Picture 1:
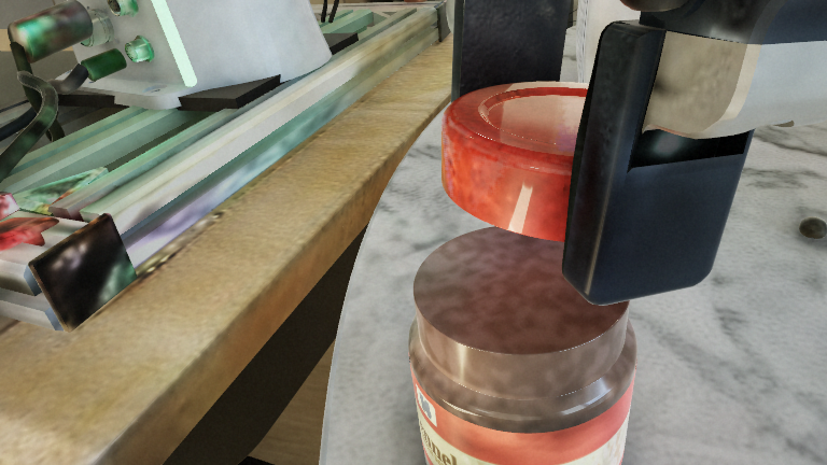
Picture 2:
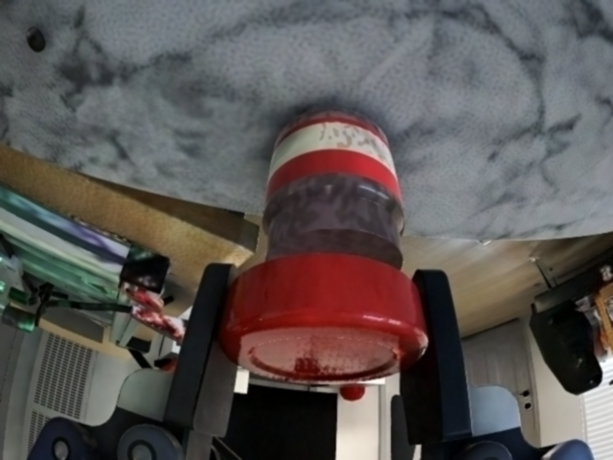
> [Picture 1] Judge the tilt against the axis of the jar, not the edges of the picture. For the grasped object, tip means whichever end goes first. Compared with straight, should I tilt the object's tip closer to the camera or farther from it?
Farther from the camera.
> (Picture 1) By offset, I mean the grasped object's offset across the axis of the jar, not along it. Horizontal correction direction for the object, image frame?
left
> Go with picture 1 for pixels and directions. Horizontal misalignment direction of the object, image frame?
right
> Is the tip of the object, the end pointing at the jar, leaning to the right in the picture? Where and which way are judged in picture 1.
No
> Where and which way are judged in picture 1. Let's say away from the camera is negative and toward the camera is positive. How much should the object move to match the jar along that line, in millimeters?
+7.6 mm
